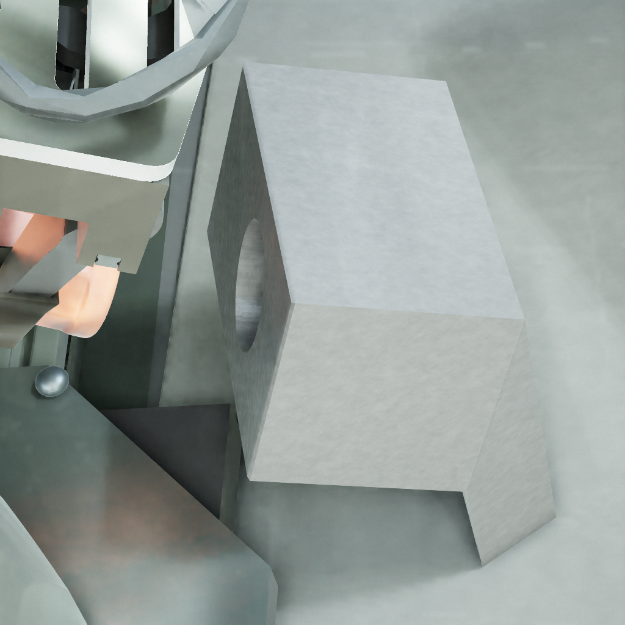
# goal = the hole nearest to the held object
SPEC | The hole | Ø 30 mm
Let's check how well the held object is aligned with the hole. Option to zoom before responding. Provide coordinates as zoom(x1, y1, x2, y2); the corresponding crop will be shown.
zoom(50, 150, 310, 410)
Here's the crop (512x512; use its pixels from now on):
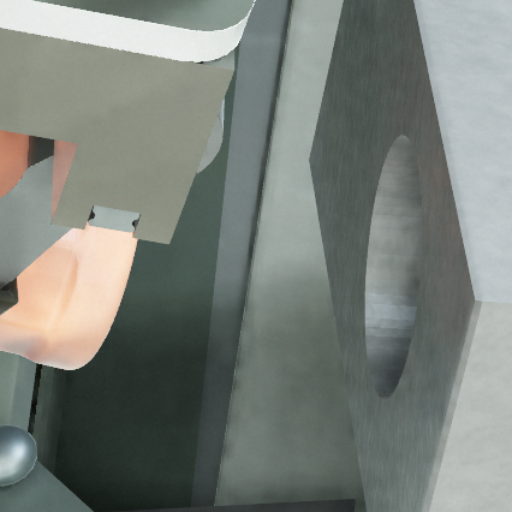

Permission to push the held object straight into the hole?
No. Tilt the held object's rear end 9 deg down in the image and 5 deg away from the camera, pivoting on its leading end. Then push it straight in.
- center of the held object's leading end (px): [110, 245]
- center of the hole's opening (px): [392, 267]
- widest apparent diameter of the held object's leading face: 259 px
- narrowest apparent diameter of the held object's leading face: 56 px
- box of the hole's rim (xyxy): [364, 135, 422, 399]
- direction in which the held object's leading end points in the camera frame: [0.93, 0.21, 0.31]
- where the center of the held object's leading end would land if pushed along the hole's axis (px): [392, 266]
